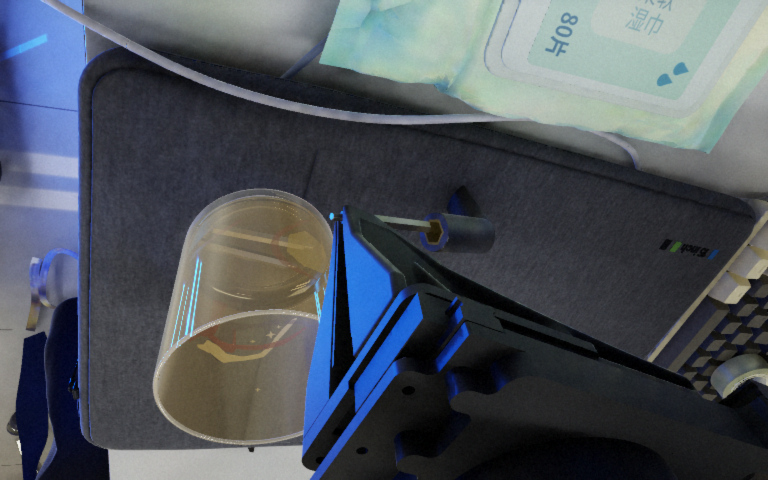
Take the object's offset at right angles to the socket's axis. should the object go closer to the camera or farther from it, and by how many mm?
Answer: closer to the camera, 1.5 mm
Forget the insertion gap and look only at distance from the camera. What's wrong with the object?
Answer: Too far from the camera.
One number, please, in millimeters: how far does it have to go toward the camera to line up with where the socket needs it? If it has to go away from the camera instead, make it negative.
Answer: +1.5 mm
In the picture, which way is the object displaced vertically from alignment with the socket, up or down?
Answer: Up
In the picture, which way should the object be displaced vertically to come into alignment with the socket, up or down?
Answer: Down
